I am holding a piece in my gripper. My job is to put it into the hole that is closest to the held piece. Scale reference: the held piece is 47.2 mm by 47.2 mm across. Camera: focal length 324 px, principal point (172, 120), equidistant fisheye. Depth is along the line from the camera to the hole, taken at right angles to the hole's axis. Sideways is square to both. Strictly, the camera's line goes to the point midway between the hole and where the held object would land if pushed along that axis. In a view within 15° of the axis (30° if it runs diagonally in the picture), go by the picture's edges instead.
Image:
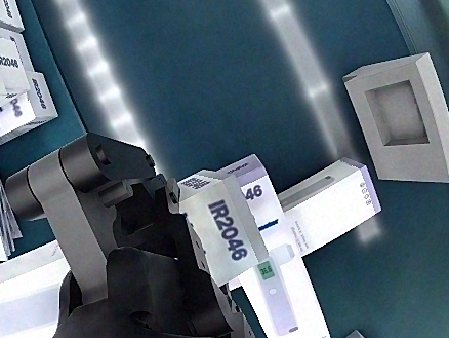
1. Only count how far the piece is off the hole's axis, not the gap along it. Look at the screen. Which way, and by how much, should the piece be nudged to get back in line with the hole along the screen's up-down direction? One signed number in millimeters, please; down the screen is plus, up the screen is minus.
+8.5 mm
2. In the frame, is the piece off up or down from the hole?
up
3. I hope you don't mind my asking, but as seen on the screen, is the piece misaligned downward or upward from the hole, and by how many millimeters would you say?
Upward, 8.5 mm
